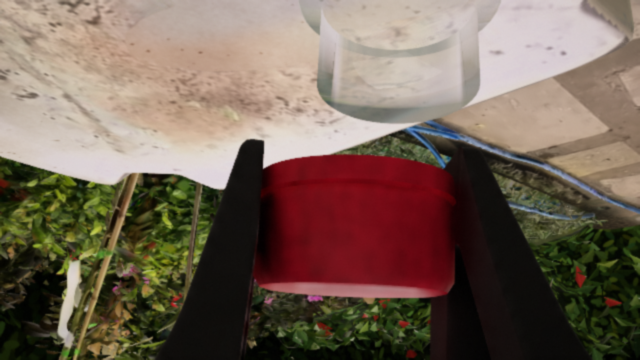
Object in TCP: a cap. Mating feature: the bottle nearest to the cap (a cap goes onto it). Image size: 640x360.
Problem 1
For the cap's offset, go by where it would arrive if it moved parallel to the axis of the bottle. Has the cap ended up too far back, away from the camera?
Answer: Yes
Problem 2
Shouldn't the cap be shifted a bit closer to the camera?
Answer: Yes
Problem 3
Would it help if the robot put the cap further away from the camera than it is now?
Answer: No
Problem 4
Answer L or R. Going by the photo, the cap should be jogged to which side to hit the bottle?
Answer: R
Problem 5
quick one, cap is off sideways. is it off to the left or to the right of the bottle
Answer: to the left
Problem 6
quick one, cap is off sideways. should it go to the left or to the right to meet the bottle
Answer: to the right
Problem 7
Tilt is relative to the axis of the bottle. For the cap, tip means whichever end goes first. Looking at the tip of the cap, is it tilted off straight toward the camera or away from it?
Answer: Toward
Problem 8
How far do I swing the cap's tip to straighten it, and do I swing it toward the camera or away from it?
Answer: 6.8°, away from the camera
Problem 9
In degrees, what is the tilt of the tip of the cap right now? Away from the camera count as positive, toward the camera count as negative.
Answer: -6.8°
